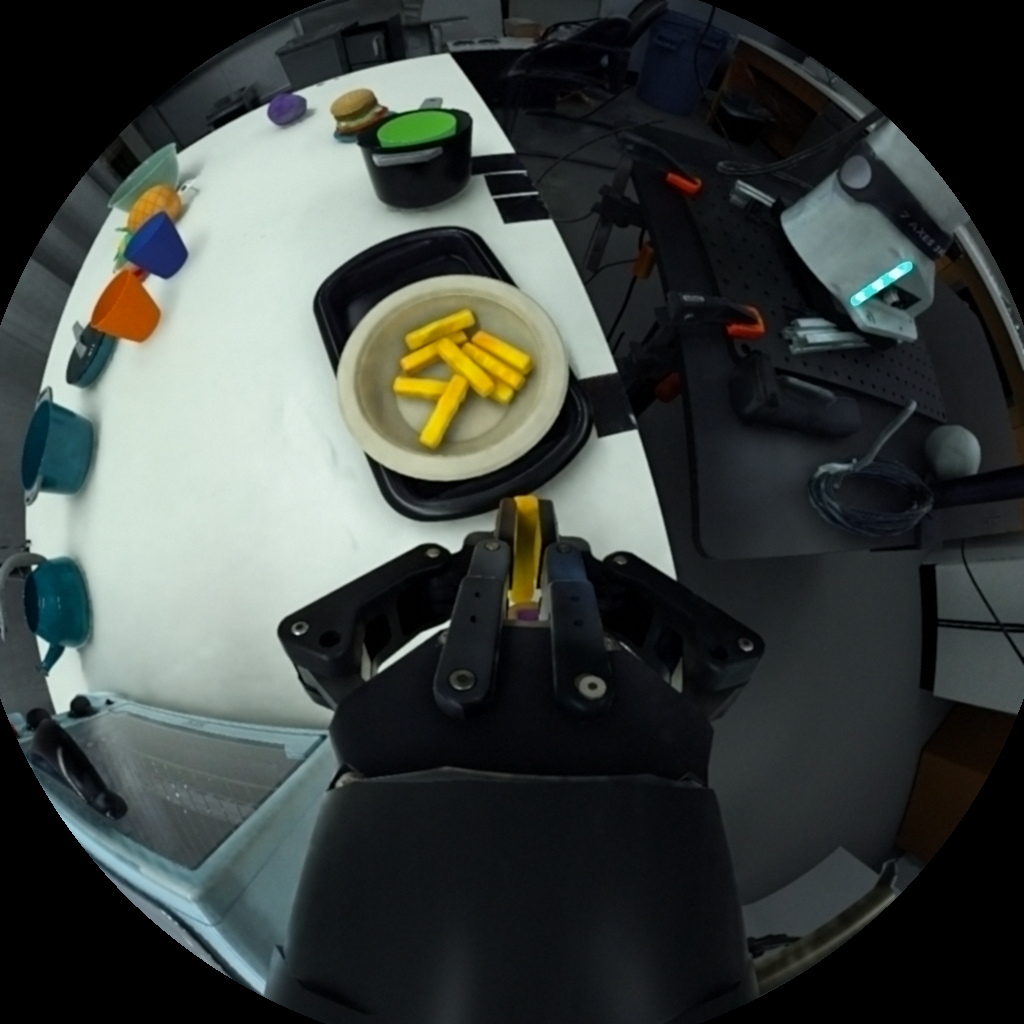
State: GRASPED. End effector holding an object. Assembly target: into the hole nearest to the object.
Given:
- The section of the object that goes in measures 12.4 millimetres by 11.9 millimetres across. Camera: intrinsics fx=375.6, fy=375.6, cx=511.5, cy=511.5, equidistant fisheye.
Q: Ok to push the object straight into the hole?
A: Not yet. Turn the object 11 deg clockwise, as seen from its rear end. Shift the object 7.2 mm right and 4.8 mm away from the camera. Then guide it straight in.
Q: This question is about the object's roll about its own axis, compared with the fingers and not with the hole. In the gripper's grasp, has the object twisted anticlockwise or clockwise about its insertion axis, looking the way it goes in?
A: Anticlockwise
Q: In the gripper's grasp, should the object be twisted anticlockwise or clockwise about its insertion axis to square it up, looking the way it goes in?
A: Clockwise
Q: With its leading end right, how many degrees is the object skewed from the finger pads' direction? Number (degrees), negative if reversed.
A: 0
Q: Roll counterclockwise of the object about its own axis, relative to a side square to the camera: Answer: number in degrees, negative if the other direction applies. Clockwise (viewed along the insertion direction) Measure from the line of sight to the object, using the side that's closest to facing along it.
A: +16
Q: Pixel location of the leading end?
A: (519, 597)
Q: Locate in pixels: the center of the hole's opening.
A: (531, 619)
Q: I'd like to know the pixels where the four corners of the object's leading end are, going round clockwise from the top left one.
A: (506, 591), (527, 588), (532, 603), (511, 605)
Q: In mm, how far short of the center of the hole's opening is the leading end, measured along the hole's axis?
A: 19.2 mm
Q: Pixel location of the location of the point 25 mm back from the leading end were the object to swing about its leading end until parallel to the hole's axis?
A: (523, 556)
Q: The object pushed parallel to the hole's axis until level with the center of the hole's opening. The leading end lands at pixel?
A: (516, 623)
